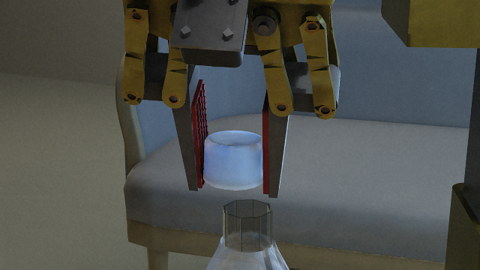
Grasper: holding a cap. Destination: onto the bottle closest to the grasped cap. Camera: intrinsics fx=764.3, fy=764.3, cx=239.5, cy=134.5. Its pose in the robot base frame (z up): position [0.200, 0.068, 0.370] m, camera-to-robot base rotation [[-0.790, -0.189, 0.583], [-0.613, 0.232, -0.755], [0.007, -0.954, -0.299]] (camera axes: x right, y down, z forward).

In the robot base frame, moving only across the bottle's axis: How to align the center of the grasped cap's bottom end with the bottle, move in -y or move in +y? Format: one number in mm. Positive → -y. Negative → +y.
1
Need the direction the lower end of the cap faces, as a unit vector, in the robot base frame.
[0.01, 0.01, -1.00]
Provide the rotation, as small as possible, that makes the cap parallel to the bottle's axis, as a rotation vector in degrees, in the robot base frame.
[0, 1, 0]
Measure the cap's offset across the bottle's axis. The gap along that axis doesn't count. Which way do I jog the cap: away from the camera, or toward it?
toward
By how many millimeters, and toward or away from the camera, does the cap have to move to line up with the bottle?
4 mm toward the camera.
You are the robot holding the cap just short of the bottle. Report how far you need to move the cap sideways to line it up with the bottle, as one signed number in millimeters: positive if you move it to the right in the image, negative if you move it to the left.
+7 mm
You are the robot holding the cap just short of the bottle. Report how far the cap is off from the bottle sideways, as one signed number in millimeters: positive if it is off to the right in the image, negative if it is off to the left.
-7 mm
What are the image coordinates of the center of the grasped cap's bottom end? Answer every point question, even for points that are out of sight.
x=234, y=179
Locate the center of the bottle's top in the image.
x=247, y=208
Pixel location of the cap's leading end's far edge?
x=234, y=169
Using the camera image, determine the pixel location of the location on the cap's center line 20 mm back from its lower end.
x=235, y=142
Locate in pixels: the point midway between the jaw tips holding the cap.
x=236, y=174
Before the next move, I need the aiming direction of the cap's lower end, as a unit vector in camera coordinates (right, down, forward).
[-0.02, 0.95, 0.30]
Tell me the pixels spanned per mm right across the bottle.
1.9
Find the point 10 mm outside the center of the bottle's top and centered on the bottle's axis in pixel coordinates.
x=247, y=190
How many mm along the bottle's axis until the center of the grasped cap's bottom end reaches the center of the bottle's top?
14 mm
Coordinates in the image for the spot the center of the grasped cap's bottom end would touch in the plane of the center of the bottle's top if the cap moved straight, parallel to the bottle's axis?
x=234, y=205
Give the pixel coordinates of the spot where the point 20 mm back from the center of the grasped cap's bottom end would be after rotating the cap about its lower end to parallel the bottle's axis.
x=234, y=142
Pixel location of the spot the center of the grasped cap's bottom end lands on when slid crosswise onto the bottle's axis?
x=247, y=182
